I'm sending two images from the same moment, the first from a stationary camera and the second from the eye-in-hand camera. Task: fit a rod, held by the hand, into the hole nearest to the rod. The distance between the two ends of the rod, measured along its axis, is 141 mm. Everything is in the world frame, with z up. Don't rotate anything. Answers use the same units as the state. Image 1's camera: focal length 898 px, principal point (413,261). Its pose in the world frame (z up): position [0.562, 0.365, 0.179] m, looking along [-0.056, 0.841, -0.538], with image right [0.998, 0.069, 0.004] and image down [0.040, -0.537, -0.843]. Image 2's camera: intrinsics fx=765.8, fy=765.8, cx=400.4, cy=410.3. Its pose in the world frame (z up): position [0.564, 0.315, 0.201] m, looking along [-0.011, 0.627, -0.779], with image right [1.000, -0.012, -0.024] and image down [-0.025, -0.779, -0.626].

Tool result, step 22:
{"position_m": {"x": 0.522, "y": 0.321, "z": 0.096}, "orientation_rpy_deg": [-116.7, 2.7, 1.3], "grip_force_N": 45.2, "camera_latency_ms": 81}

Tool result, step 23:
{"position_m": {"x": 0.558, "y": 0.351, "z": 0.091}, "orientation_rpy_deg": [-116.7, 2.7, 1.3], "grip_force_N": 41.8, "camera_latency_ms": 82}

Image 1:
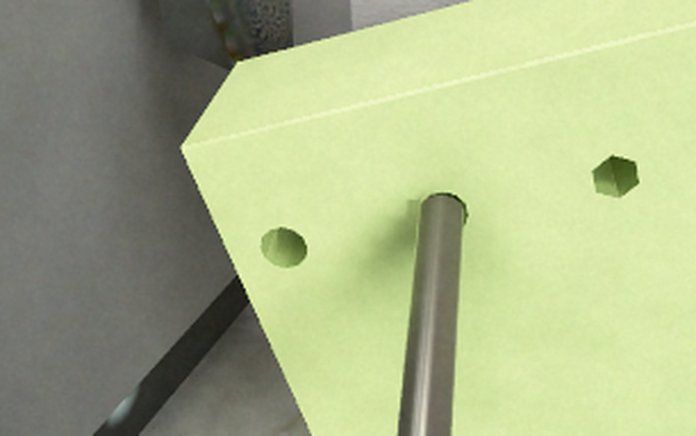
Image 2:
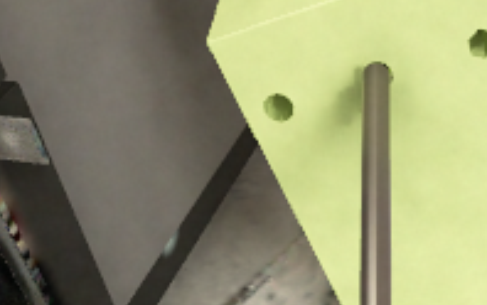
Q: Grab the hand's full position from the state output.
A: {"x": 0.558, "y": 0.351, "z": 0.091}
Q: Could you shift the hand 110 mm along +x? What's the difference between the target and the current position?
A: {"x": 0.110, "y": 0.000, "z": 0.000}
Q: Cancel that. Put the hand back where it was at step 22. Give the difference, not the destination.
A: {"x": -0.036, "y": -0.030, "z": 0.005}
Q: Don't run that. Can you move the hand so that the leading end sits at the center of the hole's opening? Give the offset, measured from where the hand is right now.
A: {"x": 0.000, "y": 0.002, "z": -0.002}
